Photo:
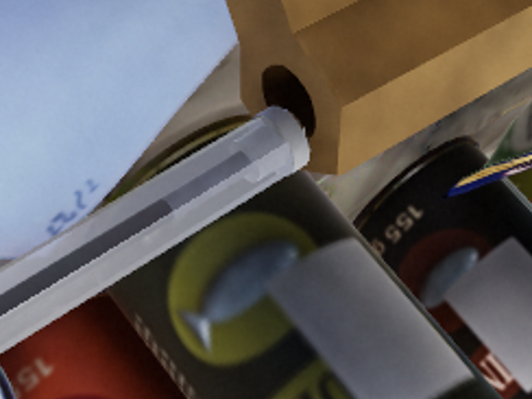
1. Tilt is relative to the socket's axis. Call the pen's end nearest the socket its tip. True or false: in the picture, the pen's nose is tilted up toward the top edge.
True

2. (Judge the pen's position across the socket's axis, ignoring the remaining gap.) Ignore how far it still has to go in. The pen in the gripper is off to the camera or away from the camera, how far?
Away from the camera, 1.6 mm.

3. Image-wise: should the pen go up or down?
Up
